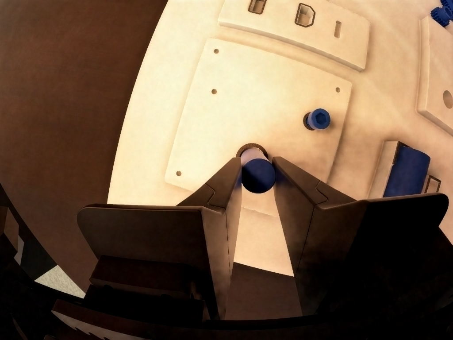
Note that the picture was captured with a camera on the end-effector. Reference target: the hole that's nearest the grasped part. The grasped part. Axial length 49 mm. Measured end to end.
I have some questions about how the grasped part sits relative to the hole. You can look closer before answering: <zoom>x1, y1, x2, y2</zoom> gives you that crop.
<zoom>180, 120, 280, 220</zoom>
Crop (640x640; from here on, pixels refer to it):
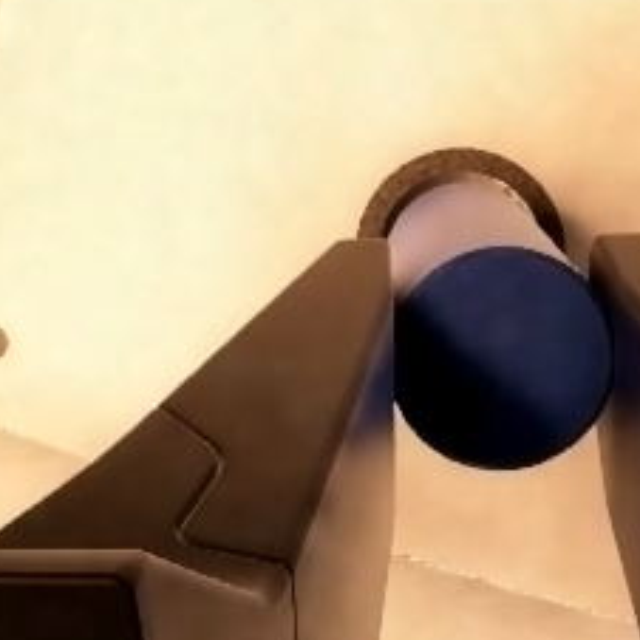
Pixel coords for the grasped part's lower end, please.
(463, 259)
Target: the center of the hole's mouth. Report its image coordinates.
(460, 253)
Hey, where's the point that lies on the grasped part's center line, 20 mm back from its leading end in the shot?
(477, 291)
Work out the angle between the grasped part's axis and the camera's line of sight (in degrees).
9 deg
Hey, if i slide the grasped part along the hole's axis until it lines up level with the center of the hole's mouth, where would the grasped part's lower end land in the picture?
(462, 257)
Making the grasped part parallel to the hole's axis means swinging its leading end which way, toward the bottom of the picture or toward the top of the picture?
Down
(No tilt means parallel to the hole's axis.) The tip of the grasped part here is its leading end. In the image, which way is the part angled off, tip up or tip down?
Tip up
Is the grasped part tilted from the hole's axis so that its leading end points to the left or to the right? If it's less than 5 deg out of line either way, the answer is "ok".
ok
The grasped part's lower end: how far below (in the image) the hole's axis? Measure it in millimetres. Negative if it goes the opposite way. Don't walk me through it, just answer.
0.4
